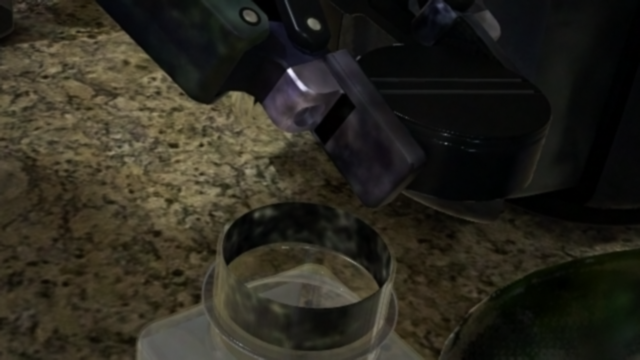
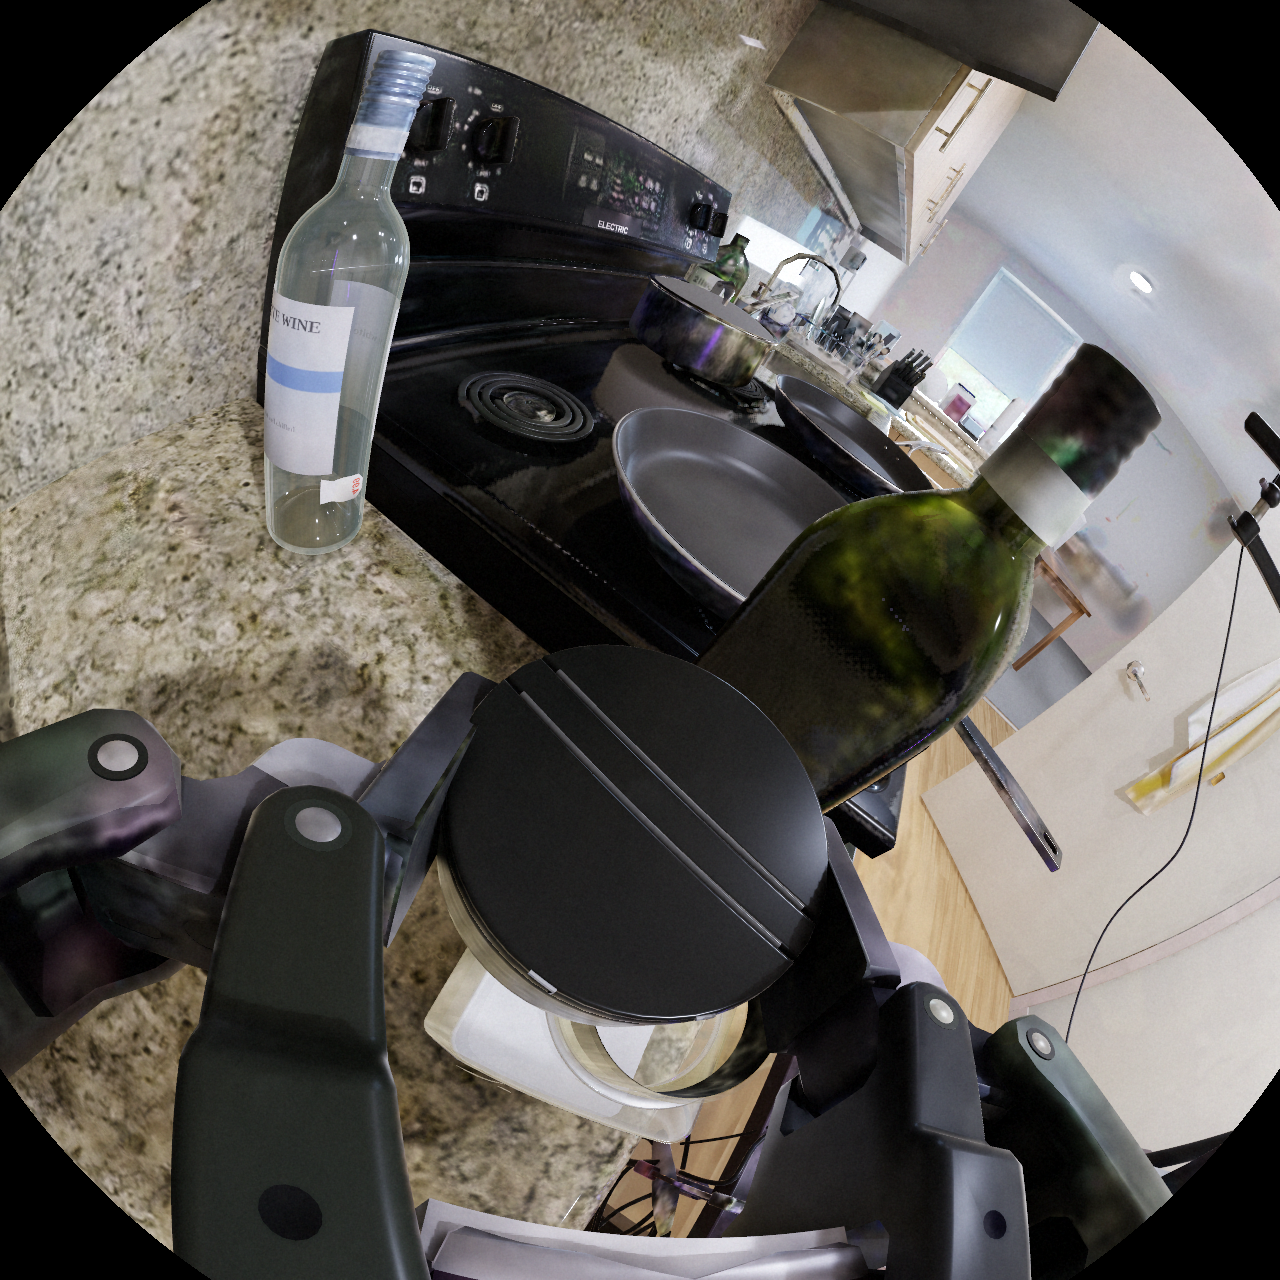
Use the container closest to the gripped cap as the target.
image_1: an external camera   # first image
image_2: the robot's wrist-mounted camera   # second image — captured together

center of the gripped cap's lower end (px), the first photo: (435, 148)
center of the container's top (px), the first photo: (307, 250)
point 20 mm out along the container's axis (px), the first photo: (316, 193)
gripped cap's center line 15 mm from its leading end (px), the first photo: (448, 101)
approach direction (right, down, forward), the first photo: [-0.12, 0.83, 0.54]
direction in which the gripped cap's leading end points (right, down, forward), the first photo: [-0.17, 0.84, 0.51]
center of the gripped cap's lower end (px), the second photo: (613, 854)
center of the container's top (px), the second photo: (697, 993)
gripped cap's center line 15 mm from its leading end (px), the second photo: (649, 820)
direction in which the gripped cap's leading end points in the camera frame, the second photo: [-0.37, 0.63, 0.68]
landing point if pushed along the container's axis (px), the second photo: (561, 891)
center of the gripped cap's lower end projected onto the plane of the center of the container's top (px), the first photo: (418, 227)
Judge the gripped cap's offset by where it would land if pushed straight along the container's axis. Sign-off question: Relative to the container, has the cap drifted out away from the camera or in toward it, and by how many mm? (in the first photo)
Out away from the camera, 21.6 mm
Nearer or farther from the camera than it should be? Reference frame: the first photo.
farther
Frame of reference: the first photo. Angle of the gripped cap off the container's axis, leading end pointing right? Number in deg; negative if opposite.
-2
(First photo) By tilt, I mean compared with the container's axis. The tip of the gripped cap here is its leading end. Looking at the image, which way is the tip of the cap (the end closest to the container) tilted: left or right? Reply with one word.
left
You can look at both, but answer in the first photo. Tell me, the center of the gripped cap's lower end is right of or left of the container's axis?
right
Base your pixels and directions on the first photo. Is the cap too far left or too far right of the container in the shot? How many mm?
Right, 30.4 mm
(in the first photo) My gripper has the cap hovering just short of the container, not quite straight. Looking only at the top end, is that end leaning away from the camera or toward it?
Away from the camera.
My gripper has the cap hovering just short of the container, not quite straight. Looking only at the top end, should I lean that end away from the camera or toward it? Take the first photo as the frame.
Toward the camera.
